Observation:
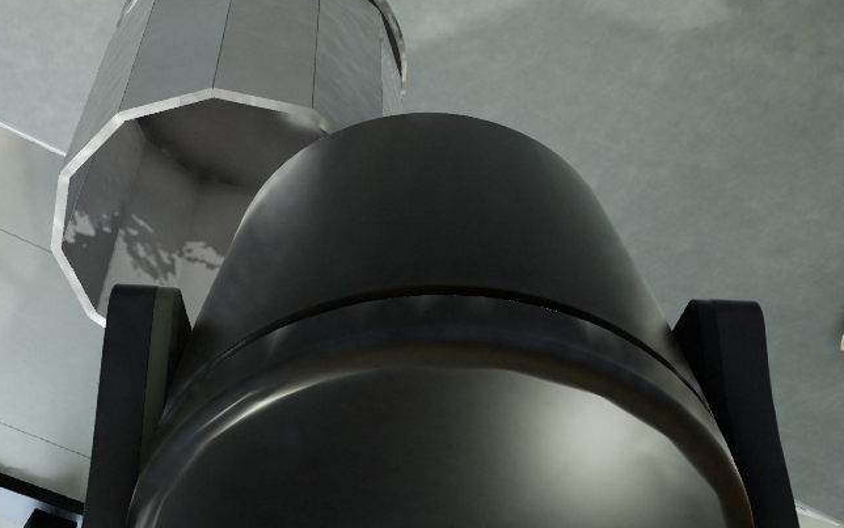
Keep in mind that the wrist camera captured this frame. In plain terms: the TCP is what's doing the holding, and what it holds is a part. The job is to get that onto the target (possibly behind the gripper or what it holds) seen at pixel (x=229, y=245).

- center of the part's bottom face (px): (423, 281)
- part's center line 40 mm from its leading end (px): (438, 505)
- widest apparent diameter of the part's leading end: 386 px
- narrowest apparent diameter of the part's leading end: 317 px
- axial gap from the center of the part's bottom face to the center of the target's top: 0.0107 m
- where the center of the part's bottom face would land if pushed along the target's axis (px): (420, 233)
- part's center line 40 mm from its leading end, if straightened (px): (438, 524)
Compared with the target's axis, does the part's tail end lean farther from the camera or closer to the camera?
closer
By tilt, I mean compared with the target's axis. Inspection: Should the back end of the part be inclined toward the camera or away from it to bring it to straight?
The back end should be inclined 4° away from the camera.
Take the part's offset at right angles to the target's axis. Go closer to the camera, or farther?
Farther.
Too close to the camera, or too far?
Too close.
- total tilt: 4°
